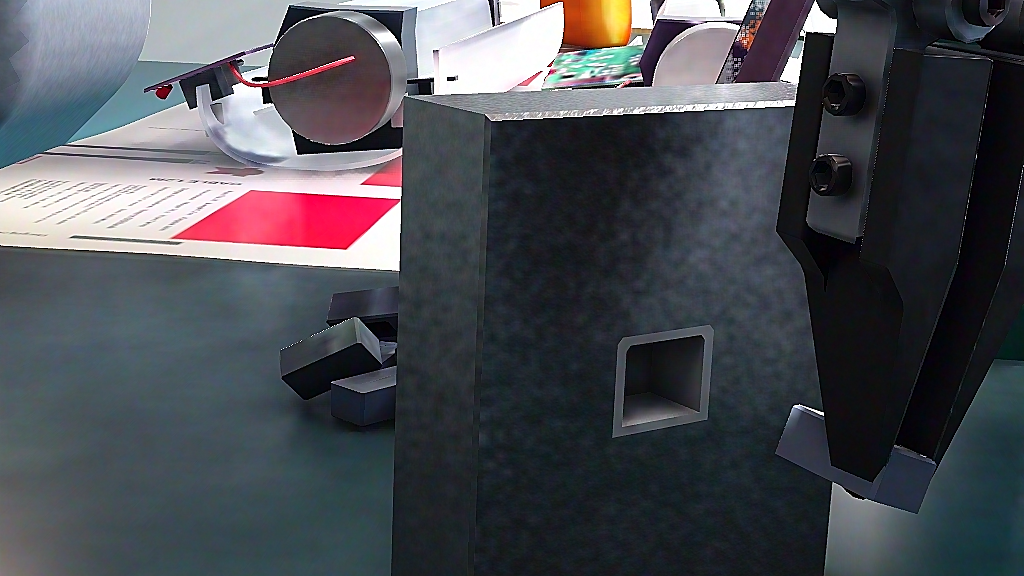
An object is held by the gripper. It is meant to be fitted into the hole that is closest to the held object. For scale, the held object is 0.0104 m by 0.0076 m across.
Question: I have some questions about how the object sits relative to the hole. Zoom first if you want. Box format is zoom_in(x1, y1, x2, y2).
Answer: zoom_in(574, 126, 1024, 576)
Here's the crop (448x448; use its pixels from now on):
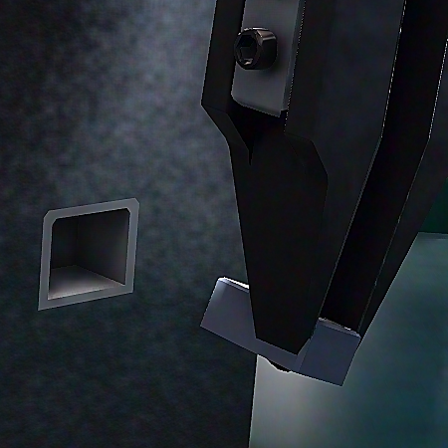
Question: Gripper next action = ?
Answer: Swing the object's rear end 3° toward the top of the picture and 2° to the far side, pivoting on its leading end. Roll it 21° counterclockwise, as seen from its rear end. Shift the object 11.0 mm to the near side. Then push it straight in.
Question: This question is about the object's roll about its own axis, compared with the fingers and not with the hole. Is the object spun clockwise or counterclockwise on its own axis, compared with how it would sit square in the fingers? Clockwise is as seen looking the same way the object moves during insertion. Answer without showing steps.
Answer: Clockwise
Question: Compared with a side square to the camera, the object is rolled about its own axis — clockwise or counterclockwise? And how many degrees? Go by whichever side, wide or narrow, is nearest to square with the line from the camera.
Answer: Counterclockwise, 5°
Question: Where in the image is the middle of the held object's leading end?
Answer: (231, 307)
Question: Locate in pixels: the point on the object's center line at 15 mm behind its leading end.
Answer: (306, 342)
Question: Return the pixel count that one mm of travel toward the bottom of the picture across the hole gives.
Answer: 6.7
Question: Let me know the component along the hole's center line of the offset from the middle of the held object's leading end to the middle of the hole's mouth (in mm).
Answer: 19.7 mm
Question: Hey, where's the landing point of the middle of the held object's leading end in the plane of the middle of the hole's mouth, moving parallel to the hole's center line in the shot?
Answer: (139, 270)
